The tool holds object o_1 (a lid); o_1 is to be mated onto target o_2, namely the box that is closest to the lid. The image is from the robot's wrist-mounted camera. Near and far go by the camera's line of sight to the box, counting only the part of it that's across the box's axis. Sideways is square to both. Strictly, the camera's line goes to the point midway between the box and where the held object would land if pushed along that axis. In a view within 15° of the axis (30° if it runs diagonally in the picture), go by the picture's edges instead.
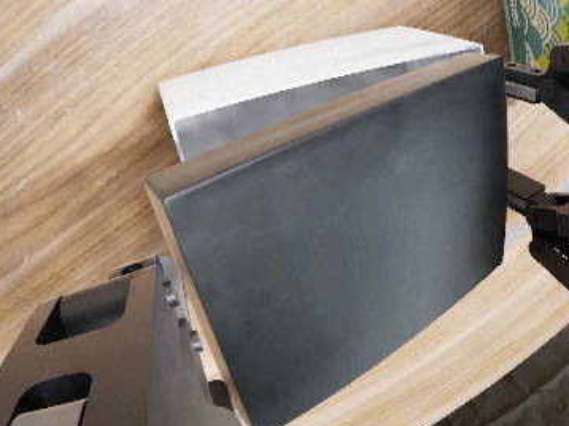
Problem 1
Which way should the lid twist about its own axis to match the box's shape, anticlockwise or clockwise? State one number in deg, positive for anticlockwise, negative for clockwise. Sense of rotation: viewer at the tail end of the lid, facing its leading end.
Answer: -1
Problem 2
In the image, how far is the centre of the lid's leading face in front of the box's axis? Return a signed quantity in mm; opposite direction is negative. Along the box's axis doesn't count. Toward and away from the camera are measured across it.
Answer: +4
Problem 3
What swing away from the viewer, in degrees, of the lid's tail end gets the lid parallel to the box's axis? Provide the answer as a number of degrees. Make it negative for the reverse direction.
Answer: -5
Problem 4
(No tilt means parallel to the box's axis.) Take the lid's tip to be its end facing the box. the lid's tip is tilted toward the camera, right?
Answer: yes
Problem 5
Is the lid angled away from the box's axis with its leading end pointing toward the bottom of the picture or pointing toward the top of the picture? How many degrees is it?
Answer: 16° down
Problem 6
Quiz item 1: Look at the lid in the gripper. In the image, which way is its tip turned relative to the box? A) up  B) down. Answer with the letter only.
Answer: B
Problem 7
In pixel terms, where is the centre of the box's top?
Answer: [360, 182]
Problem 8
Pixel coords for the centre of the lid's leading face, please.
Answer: [366, 225]
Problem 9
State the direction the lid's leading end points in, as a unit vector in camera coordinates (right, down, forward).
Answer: [-0.39, -0.31, 0.87]
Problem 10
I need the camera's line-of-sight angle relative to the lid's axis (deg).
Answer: 48
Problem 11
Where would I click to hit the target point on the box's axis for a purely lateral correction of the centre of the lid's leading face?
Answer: [390, 211]
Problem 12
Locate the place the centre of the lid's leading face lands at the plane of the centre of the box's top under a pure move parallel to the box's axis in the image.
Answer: [338, 194]
